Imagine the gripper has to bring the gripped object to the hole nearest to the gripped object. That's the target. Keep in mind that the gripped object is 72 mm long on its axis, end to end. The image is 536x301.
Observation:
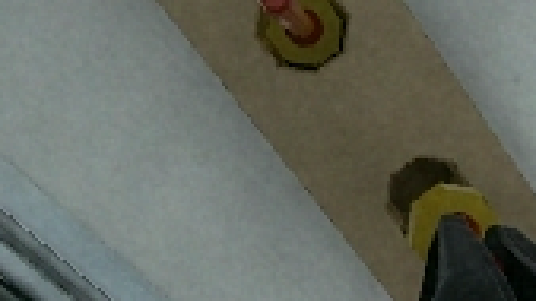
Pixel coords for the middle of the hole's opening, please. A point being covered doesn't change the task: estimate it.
(429, 198)
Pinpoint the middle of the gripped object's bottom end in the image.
(440, 213)
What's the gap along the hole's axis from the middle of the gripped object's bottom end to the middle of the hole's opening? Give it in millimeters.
Hard to tell from nearly end-on: about 0 to 22 mm. A side view would settle it.
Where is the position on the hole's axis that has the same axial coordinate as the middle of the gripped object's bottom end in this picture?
(435, 208)
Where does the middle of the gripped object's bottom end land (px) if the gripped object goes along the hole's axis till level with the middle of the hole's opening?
(433, 202)
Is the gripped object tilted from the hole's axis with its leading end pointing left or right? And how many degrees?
Hard to tell from this view: probably between 12 deg left and 62 deg right. I'd look again from closer, or from another side.
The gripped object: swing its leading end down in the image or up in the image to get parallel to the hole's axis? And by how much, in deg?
Hard to tell from this view: probably between 21 deg up and 53 deg down. A closer look or another angle would help.
